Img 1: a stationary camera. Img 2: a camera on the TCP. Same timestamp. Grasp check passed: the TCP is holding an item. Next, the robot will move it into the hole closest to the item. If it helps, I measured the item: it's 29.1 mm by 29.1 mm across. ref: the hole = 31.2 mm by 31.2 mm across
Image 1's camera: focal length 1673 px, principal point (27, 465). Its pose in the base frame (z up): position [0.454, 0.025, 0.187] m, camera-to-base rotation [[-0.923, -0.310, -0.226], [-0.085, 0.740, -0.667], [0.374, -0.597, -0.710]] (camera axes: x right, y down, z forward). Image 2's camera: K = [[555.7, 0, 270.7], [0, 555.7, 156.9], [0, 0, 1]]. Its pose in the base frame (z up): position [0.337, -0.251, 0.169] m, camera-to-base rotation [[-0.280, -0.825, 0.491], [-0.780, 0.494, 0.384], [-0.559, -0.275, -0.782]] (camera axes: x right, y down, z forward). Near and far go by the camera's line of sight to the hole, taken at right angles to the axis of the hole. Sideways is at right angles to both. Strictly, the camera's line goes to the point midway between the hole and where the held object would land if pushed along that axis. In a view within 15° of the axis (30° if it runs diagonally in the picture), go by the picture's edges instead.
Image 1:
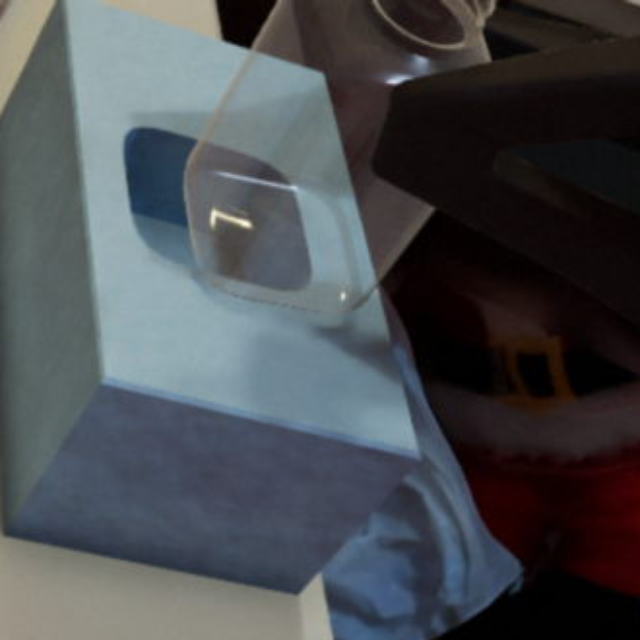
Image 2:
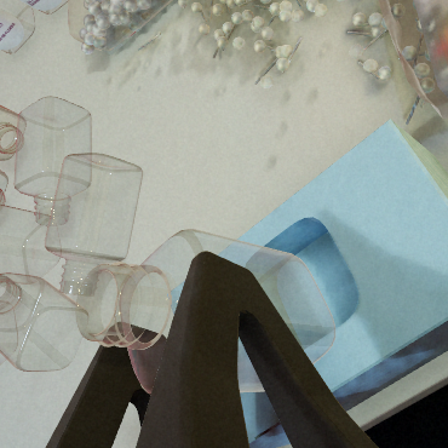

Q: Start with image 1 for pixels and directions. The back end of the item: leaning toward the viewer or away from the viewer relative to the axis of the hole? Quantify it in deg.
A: toward, 4.8 degrees
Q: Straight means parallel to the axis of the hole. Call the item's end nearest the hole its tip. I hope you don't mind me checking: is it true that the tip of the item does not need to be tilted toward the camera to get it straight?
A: No
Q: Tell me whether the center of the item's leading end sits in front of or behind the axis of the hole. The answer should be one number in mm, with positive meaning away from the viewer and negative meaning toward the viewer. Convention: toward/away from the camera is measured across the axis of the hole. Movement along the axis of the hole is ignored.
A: -2
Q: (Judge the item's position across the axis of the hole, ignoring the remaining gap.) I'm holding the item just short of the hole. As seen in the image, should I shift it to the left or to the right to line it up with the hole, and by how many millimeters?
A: To the left, 9 mm
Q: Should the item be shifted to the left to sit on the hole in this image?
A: Yes
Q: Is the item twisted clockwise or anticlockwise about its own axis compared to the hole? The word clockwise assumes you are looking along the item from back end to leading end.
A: anticlockwise
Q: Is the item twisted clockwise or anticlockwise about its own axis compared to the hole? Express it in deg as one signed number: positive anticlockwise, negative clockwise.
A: 2.2
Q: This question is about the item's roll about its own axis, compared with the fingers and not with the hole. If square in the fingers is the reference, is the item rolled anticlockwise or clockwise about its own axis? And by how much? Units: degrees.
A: anticlockwise, 3.5 degrees
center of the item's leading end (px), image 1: (267, 242)
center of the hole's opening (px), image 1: (217, 207)
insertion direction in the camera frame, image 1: [-0.37, 0.60, 0.71]
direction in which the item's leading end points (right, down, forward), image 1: [-0.32, 0.56, 0.77]
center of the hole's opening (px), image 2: (296, 285)
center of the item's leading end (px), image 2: (286, 321)
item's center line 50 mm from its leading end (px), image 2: (135, 305)
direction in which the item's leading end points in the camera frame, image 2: [0.63, 0.28, 0.73]
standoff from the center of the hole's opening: 1 mm
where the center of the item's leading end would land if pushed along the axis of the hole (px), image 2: (288, 321)
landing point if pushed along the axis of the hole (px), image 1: (263, 248)
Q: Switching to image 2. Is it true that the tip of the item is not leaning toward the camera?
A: No
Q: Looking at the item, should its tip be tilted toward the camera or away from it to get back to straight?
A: away
